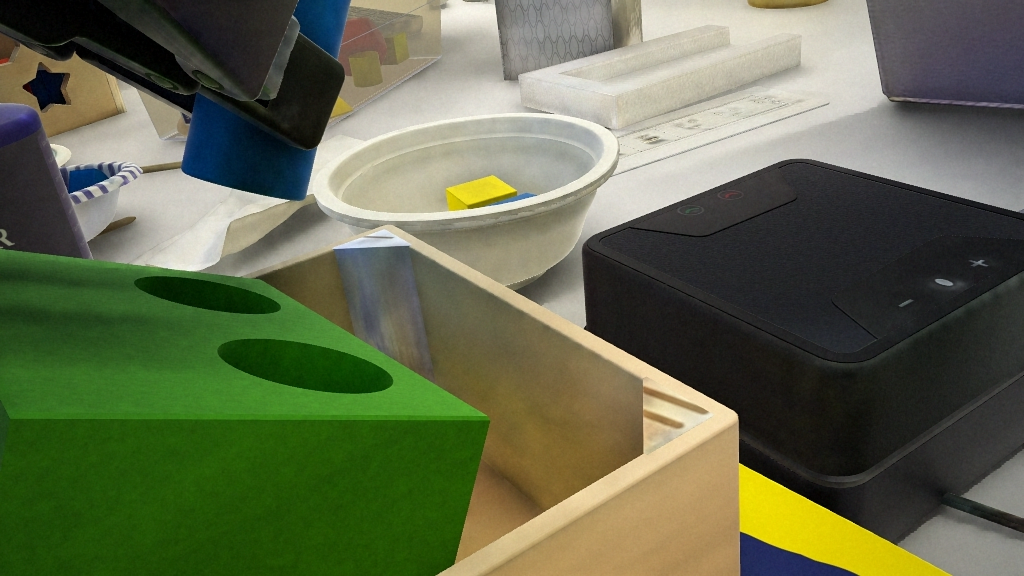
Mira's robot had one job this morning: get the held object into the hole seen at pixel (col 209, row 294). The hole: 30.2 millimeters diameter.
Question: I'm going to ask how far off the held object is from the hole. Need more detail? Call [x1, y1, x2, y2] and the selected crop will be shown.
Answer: [70, 100, 350, 380]
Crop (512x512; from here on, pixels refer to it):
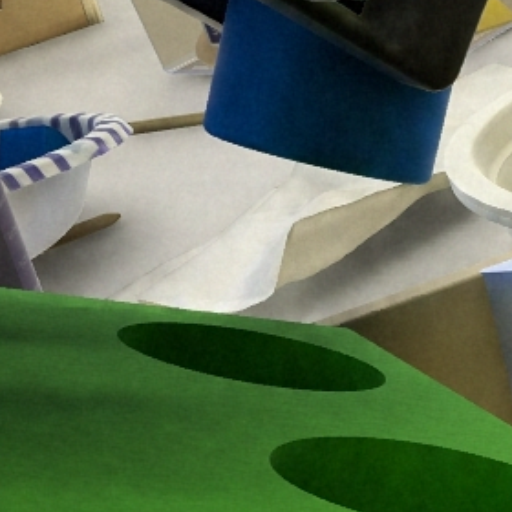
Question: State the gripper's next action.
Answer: Shift the held object 2.5 mm left and 27.0 mm toward the camera. Then slide it straight in.
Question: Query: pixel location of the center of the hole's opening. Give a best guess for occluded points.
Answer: (255, 355)
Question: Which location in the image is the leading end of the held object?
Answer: (318, 158)
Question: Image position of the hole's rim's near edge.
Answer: (249, 383)
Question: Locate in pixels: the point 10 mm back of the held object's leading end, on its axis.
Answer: (334, 84)
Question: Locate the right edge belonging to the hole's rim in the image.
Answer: (386, 379)
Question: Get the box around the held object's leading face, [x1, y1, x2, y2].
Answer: [201, 130, 429, 186]
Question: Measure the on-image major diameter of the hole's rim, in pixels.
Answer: 272
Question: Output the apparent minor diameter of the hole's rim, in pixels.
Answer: 51
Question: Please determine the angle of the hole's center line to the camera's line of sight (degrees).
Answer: 78
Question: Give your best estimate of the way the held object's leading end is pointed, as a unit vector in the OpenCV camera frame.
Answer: [-0.25, 0.96, 0.11]
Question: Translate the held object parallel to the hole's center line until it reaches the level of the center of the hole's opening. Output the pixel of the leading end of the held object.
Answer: (284, 319)
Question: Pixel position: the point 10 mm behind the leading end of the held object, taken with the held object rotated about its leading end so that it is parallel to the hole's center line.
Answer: (333, 84)
